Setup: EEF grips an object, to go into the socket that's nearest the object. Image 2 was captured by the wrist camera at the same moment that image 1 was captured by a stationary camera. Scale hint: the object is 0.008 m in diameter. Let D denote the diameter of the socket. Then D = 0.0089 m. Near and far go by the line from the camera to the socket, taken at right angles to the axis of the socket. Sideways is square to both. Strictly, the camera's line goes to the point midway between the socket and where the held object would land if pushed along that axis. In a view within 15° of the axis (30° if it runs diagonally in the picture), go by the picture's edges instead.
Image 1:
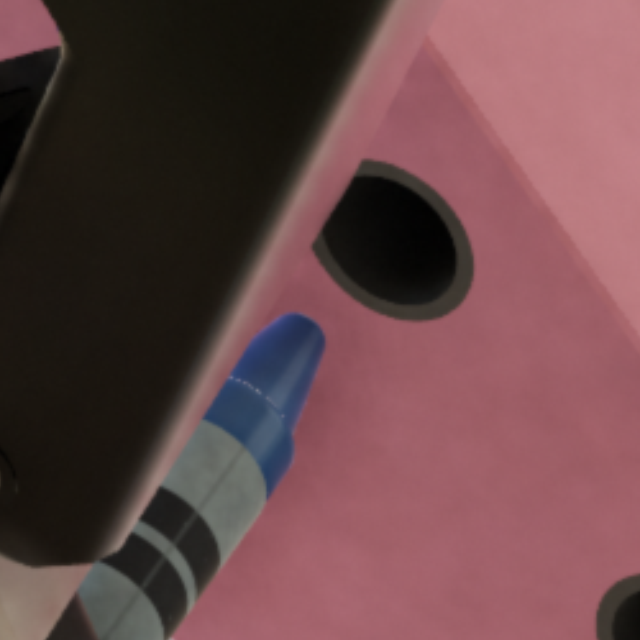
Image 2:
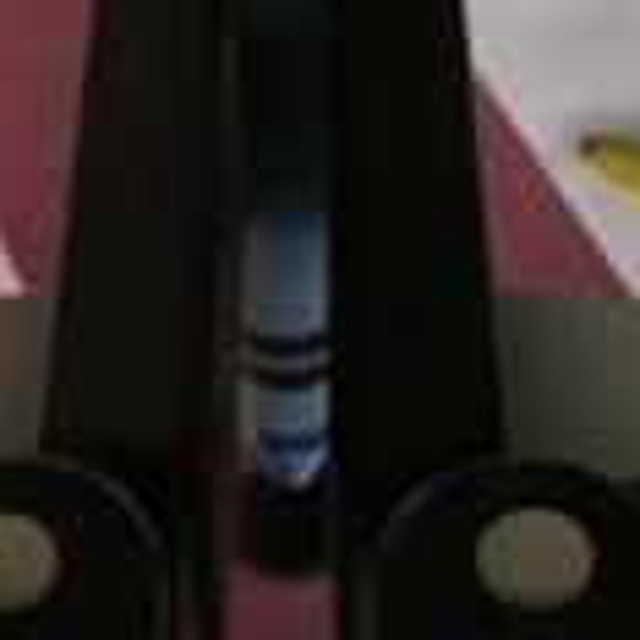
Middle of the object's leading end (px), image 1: [307, 325]
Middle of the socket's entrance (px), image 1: [388, 240]
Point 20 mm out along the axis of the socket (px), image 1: [221, 431]
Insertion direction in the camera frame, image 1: [0.44, -0.54, 0.72]
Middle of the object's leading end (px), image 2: [292, 475]
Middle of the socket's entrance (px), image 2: [291, 519]
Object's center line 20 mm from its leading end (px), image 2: [288, 331]
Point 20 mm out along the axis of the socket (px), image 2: [288, 413]
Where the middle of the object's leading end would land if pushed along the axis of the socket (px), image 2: [294, 522]
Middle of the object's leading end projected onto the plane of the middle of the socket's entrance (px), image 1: [384, 237]
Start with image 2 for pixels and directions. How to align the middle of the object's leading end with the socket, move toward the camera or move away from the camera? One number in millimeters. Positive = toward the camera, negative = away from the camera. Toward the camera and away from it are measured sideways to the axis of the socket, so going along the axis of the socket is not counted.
0
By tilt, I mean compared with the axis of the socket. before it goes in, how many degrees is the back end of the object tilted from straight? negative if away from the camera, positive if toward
-5.3°
